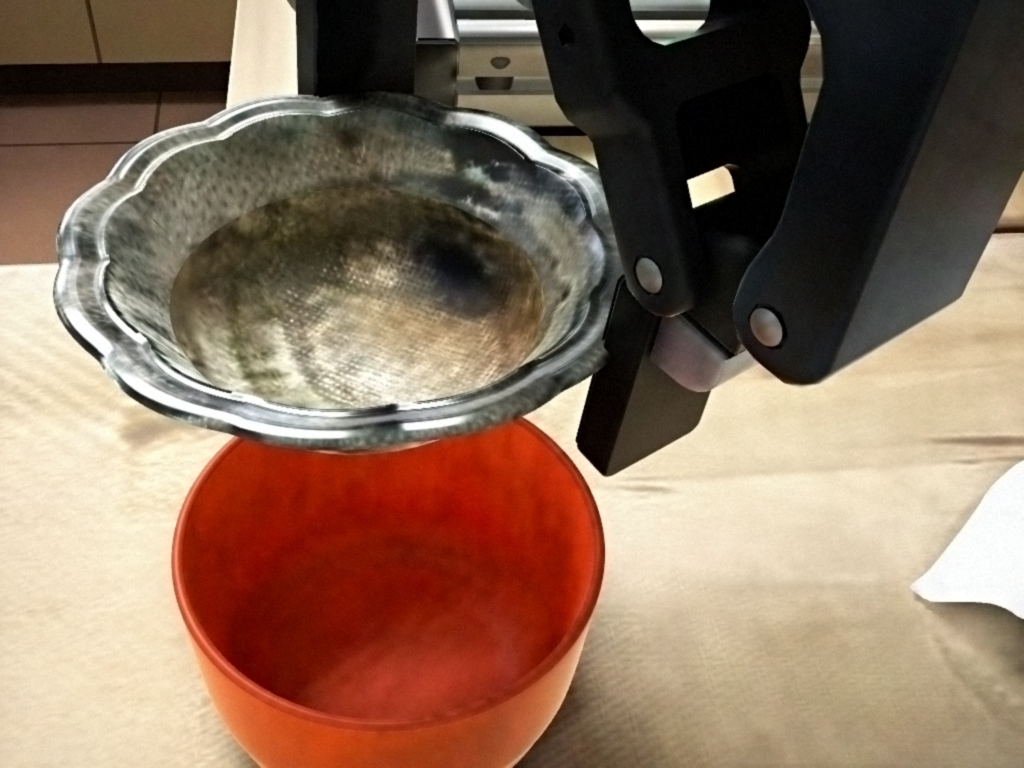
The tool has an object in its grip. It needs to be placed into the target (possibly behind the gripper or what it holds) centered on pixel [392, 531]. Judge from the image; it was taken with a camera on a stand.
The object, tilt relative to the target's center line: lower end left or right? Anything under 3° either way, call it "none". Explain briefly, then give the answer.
Lower end at (360, 369)
20 mm back along its center line: (357, 278)
If it were straight, that would be at (357, 280)
The difference has a component of 0.1 px left
At about 6.26 px/mm, that's 0.1 / 6.26 = 0.0 mm
Its back end leans asin(0.0 / 20) = 0° that way
Final answer: none
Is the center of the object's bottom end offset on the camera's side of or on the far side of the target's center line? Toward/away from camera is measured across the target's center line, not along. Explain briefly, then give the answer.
Lower end at (360, 369), target at (392, 531)
Gap along the axis ≈ 19.7 mm
Pushed straight in, it lands at (363, 444)
Its miss has a component of 87.4 px away from the camera
Scale that way ≈ 4.29 px/mm
Offset = 87.4 / 4.29 = 20.4 mm
Final answer: Far side
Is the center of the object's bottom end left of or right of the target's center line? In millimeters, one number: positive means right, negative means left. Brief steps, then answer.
Lower end at (360, 369), target at (392, 531)
Gap along the axis ≈ 19.7 mm
Pushed straight in, it lands at (363, 444)
Its miss has a component of 27.8 px left
Scale that way ≈ 5.59 px/mm
Offset = 27.8 / 5.59 = 5.0 mm
Final answer: -5.0
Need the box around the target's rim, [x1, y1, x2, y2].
[182, 387, 593, 714]
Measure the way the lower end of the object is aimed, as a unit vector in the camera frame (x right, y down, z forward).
[-0.07, 0.72, 0.69]
